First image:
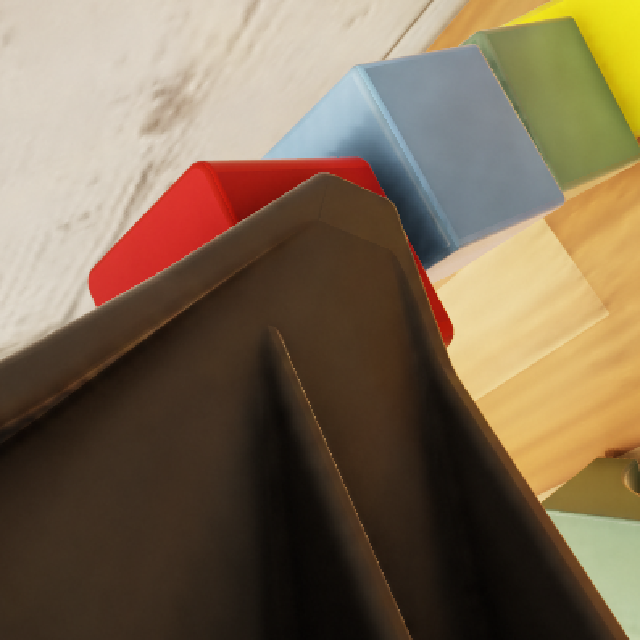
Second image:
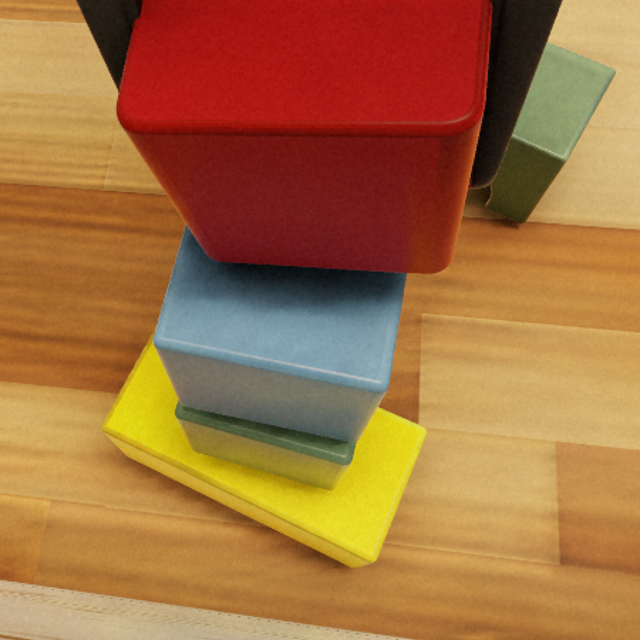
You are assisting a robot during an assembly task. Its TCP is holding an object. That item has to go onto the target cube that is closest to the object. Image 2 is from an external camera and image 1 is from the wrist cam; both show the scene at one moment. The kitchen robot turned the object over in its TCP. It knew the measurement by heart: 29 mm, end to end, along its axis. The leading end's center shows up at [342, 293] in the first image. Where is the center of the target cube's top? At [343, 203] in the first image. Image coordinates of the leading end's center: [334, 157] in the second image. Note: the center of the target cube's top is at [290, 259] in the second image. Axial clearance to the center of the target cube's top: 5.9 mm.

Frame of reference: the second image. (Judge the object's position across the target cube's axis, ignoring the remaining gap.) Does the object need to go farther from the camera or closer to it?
Closer to the camera, by 11.3 mm.
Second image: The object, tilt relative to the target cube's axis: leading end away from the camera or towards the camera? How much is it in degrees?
Away, 6°
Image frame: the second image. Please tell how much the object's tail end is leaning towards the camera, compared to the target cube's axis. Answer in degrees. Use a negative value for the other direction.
6
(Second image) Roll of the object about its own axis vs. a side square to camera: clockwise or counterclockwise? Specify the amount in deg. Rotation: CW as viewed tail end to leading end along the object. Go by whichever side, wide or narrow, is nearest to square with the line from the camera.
Clockwise, 15°
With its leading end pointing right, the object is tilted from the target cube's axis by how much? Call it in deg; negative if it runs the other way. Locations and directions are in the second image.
9
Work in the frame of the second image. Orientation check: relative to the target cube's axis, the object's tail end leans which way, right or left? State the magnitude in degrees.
Left, 9°
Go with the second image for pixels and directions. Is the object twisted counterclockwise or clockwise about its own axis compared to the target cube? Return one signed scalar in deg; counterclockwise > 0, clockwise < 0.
3
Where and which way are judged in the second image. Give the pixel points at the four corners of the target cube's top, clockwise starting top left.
[204, 146], [423, 179], [390, 391], [149, 344]
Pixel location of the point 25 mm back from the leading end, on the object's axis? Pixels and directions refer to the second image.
[311, 10]
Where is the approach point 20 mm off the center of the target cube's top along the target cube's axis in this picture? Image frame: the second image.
[296, 165]
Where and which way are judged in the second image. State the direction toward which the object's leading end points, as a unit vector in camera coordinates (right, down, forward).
[0.24, 0.27, 0.93]
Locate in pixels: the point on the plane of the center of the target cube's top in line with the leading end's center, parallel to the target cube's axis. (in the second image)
[330, 185]
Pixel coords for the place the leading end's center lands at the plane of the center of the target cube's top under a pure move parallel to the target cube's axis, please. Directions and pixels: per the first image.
[369, 281]
